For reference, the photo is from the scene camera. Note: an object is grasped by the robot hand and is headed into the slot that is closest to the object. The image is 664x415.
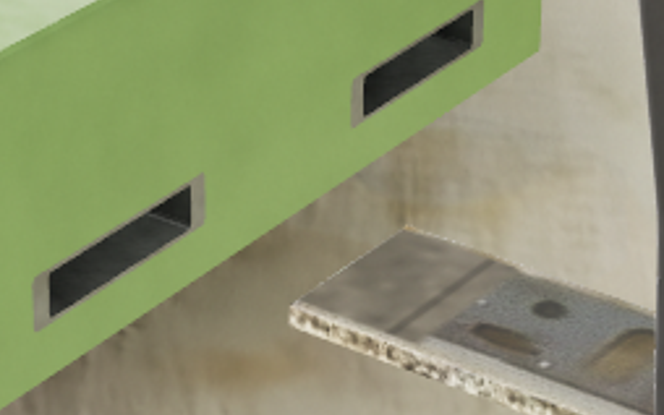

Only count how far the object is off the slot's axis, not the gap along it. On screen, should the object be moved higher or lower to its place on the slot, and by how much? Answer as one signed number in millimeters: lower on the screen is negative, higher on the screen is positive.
-6.8 mm

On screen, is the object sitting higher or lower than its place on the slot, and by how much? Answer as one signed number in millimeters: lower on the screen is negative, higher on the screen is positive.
+6.8 mm

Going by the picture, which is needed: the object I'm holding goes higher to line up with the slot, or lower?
lower
